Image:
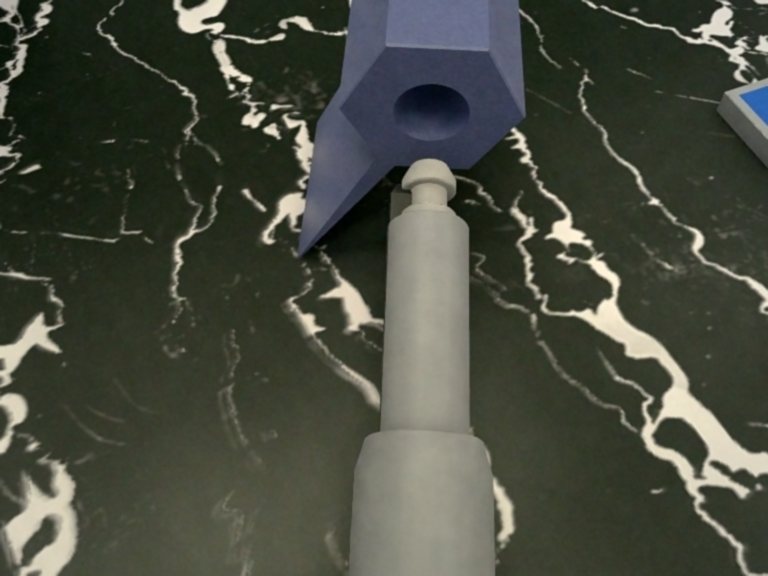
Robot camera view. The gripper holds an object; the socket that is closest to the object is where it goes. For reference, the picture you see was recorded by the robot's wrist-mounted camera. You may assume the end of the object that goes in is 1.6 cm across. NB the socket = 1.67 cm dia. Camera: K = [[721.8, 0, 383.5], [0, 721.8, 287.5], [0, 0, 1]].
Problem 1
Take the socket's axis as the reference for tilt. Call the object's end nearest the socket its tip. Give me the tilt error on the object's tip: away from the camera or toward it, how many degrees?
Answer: Toward the camera, 9°
